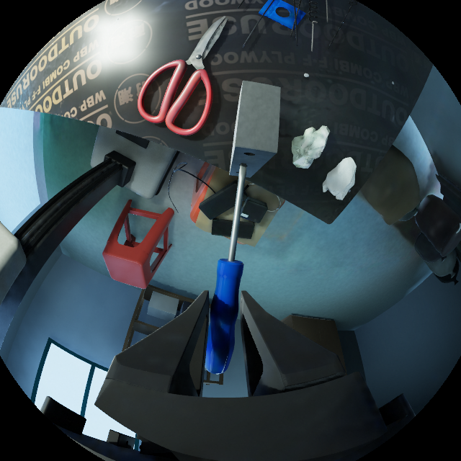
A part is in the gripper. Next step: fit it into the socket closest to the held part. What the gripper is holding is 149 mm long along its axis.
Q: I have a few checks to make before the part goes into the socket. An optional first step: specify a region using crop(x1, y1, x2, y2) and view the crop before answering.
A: crop(190, 130, 290, 230)
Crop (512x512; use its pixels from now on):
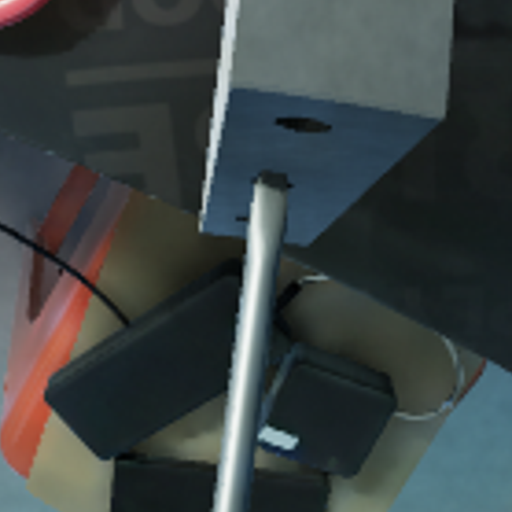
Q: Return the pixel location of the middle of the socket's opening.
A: (272, 183)
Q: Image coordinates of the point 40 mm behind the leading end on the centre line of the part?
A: (234, 484)
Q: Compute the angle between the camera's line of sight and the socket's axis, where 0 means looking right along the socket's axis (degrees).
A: 77°
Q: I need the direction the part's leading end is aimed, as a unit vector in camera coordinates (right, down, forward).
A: [0.13, -0.99, 0.02]
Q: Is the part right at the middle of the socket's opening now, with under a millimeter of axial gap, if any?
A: Yes
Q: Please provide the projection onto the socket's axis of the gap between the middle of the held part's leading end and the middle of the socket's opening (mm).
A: 1 mm
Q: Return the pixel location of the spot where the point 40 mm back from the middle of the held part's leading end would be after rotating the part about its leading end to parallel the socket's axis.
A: (238, 483)
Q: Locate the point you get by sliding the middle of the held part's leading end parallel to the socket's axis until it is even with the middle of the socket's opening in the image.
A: (274, 167)
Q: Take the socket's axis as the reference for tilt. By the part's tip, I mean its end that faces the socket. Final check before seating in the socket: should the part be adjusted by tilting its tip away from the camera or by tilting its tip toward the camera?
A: It should be adjusted by tilting its tip 10° toward the camera.
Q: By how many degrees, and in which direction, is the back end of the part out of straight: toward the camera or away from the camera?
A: 10°, toward the camera
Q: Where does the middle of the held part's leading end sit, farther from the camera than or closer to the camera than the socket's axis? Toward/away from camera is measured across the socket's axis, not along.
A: Closer
